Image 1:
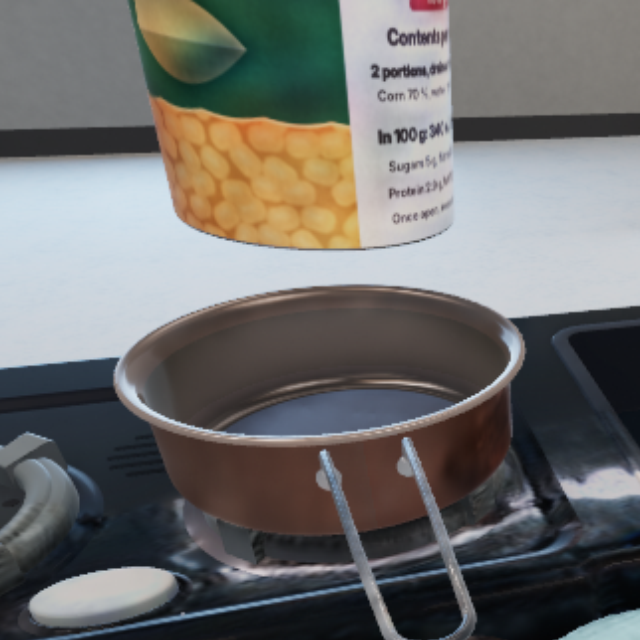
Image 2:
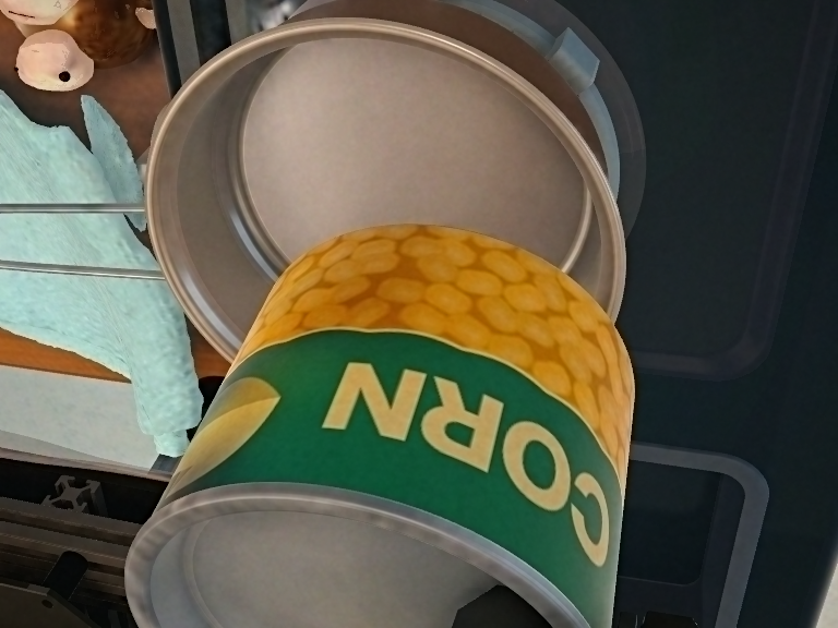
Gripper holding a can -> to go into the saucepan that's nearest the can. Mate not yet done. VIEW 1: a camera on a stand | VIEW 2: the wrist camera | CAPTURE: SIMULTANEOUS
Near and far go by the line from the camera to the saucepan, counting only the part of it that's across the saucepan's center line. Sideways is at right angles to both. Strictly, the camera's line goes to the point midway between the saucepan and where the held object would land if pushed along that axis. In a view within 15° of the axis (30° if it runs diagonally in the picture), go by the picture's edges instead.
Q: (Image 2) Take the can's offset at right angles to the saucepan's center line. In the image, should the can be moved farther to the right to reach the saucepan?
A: No
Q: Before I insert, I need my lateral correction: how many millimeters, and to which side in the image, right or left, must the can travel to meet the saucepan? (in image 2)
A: 19 mm, left
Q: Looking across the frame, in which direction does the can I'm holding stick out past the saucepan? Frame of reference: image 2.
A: To the right.
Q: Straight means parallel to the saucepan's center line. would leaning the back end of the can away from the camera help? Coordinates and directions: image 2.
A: no
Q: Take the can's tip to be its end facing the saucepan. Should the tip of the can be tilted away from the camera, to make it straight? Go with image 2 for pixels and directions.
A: Yes
